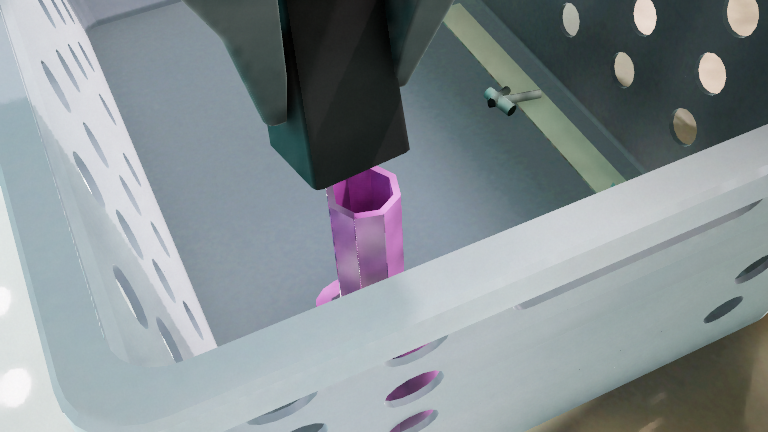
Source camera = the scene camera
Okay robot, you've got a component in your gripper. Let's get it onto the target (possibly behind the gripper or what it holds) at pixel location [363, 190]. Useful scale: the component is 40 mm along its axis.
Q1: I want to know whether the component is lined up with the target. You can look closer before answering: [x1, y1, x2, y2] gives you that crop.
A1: [60, 0, 470, 410]
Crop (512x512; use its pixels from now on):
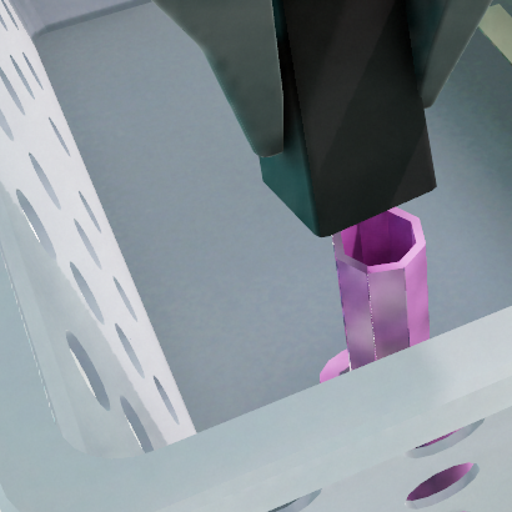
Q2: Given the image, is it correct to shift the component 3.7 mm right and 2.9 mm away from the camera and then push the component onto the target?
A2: Not yet. Swing the component's rear end 3° right and 9° toward the camera, pivoting on its leading end. Then make that move, and push it straight on.
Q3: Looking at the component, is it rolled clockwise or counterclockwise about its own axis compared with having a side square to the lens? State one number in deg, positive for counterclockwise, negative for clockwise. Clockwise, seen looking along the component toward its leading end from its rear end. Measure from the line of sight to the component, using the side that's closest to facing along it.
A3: 24
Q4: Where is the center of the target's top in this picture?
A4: [378, 237]
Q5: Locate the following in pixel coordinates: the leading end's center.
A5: [347, 181]
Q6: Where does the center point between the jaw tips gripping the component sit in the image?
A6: [332, 104]
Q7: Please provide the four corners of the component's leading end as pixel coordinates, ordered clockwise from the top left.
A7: [258, 176], [372, 129], [441, 186], [320, 240]
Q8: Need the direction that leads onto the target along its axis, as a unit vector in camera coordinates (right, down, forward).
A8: [0.04, 0.66, 0.75]
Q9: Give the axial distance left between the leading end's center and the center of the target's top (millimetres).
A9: 15.5
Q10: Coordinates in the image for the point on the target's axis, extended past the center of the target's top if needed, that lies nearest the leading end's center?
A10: [371, 165]
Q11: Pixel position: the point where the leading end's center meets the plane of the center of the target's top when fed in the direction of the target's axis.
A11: [356, 253]
